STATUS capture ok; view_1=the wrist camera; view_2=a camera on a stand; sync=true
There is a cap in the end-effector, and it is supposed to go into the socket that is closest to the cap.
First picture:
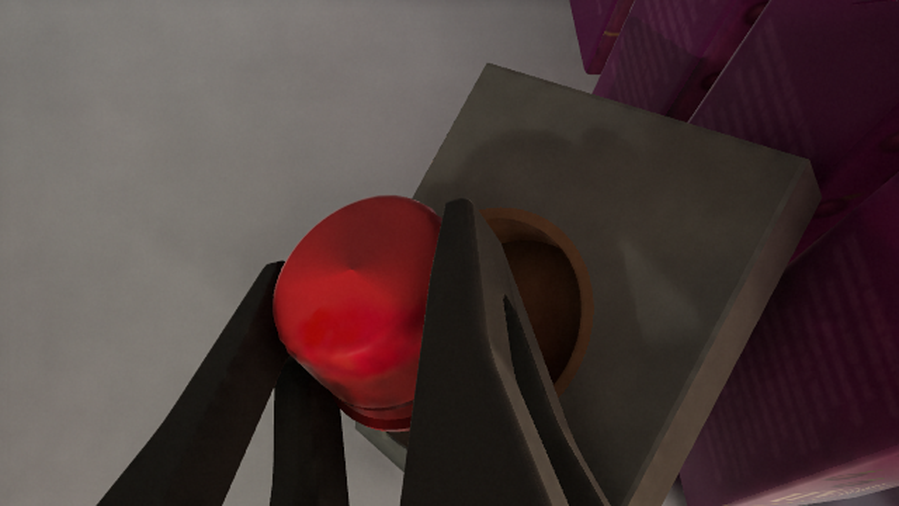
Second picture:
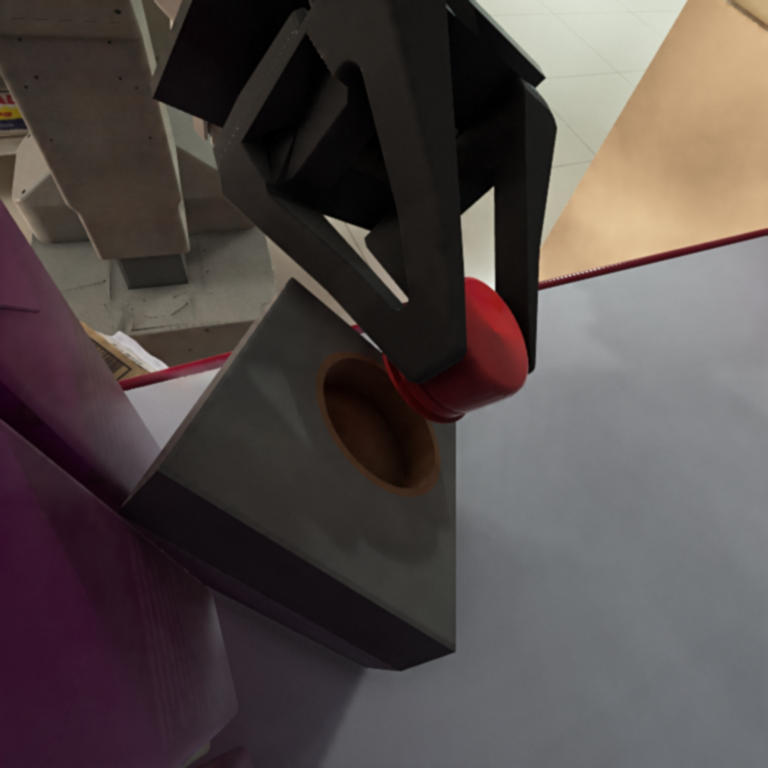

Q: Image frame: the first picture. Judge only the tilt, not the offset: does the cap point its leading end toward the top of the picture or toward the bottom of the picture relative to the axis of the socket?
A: down
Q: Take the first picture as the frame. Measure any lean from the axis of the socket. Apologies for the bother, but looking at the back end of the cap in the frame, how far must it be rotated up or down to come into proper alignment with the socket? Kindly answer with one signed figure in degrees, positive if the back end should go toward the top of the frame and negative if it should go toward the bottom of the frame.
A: -14°
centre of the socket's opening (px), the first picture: (480, 318)
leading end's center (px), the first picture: (416, 339)
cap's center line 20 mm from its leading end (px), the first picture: (355, 274)
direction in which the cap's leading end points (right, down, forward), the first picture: [0.42, 0.55, 0.72]
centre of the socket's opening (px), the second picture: (383, 419)
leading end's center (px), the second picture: (426, 363)
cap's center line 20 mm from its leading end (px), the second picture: (491, 330)
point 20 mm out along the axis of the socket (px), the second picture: (439, 376)
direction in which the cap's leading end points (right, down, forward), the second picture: [-0.68, 0.34, 0.65]
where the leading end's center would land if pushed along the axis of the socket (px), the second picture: (383, 397)
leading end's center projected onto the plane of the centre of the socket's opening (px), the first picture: (464, 360)
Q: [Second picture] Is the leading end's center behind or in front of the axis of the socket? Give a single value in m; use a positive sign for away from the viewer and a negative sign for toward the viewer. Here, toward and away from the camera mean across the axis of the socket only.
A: 0.0069
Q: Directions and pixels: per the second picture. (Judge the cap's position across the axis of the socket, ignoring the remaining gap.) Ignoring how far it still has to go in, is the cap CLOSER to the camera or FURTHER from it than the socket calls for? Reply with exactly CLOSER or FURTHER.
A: FURTHER
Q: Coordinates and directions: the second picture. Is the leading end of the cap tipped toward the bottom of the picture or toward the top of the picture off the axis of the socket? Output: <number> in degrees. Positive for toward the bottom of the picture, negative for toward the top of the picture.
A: -10
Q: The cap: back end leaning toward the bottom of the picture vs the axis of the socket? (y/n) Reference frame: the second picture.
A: yes
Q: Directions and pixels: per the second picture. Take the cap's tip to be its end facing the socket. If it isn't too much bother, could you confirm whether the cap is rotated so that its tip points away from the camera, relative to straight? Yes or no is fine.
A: Yes
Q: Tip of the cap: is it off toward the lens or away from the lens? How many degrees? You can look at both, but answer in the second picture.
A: Away from the lens, 11°
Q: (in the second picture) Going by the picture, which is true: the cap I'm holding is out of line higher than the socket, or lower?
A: higher
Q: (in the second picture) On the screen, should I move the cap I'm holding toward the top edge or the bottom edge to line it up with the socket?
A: bottom
